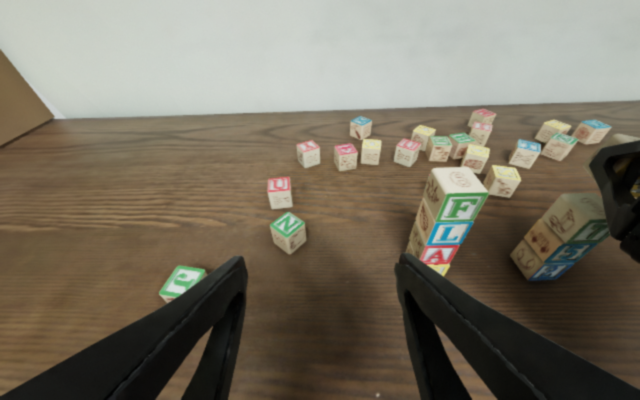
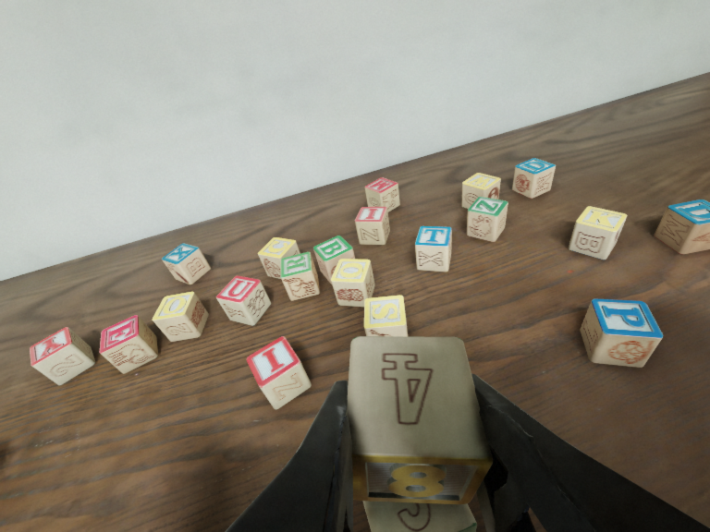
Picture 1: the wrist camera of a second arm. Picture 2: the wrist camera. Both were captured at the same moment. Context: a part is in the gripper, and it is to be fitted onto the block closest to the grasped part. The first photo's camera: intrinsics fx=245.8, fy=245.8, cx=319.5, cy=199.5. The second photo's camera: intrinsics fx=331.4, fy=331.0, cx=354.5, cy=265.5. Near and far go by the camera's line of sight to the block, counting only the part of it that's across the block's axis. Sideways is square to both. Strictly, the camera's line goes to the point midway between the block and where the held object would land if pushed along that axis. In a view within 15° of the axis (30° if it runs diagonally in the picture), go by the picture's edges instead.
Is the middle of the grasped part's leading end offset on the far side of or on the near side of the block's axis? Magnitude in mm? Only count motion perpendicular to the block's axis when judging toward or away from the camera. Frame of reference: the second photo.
Far side, 5.2 mm
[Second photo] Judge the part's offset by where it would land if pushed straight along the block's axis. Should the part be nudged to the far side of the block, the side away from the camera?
No
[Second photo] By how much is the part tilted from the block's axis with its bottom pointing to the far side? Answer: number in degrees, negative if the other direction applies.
1
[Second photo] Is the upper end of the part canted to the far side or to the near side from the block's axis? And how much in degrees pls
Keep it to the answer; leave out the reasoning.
Near side, 1 degree
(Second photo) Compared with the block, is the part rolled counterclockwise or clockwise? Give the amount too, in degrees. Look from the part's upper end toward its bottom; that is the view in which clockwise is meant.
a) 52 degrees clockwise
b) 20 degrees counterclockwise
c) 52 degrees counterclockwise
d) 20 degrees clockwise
d
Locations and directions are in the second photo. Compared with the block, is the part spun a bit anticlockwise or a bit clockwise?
clockwise
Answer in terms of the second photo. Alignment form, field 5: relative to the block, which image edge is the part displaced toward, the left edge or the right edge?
Right edge
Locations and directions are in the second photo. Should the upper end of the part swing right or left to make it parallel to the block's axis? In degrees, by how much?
Left, 7 degrees
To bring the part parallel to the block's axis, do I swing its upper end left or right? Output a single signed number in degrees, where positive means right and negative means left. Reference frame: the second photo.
-7
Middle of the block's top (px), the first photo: (593, 205)
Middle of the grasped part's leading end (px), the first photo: (610, 181)
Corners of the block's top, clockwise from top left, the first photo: (561, 193), (595, 192), (630, 218), (591, 219)
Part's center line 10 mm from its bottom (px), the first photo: (623, 171)
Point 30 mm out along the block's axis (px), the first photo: (623, 174)
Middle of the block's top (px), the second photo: (408, 486)
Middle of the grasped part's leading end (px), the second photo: (405, 442)
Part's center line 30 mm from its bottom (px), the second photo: (411, 387)
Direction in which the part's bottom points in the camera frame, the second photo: [0.05, 0.76, 0.64]
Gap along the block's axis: 19.7 mm
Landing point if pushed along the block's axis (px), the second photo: (410, 467)
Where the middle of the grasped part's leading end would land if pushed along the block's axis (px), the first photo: (592, 200)
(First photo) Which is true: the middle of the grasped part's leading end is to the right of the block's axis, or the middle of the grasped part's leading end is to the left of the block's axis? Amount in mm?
Left, 2.5 mm
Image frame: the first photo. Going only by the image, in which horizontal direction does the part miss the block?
Leftward
